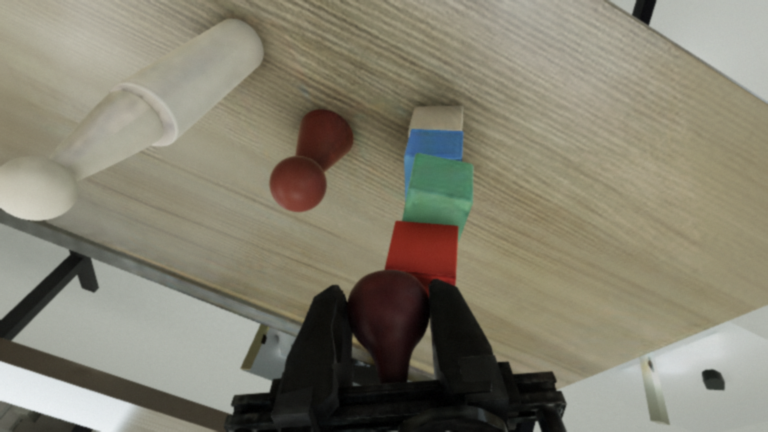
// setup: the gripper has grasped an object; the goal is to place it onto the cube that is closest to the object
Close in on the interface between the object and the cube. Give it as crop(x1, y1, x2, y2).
crop(260, 190, 500, 430)
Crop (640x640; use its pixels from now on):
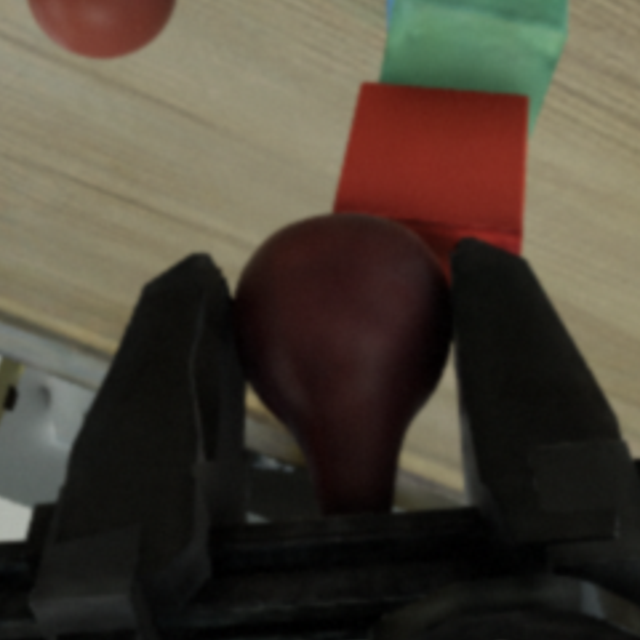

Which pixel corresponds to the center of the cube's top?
[427, 277]

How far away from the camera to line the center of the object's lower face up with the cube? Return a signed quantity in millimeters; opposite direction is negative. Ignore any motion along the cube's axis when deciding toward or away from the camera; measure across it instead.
6.9

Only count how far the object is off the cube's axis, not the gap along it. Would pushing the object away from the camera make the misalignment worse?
No

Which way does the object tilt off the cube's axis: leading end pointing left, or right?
left

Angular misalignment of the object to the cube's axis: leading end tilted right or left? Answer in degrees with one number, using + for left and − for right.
13.4

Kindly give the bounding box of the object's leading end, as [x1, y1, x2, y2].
[244, 208, 433, 318]

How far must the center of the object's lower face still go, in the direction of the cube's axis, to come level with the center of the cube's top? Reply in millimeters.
6.1 mm

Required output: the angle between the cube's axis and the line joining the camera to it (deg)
54.9

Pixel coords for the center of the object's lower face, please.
[339, 267]

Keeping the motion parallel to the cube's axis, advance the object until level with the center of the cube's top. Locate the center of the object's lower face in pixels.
[345, 236]

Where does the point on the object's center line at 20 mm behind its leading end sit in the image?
[347, 386]
